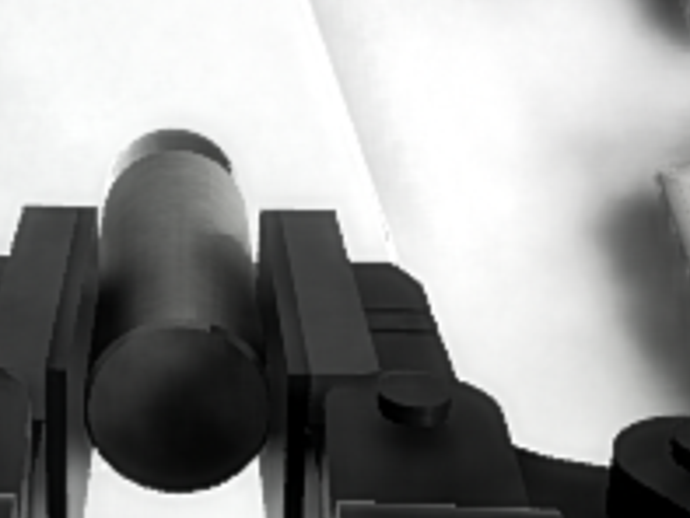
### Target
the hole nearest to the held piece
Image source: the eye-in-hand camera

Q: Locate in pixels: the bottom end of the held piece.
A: (174, 217)

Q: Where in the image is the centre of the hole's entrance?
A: (172, 194)

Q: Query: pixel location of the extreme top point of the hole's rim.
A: (172, 128)

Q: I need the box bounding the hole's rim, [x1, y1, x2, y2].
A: [106, 128, 237, 258]

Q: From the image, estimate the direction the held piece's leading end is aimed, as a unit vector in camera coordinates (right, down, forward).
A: [0.01, -0.30, 0.95]

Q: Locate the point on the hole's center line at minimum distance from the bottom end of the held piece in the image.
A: (175, 219)

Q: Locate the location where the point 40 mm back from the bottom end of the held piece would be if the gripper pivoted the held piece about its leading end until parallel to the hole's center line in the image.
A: (180, 266)

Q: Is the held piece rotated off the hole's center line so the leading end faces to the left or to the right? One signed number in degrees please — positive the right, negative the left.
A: 0

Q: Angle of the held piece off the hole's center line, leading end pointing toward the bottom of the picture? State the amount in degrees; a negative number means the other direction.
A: -13
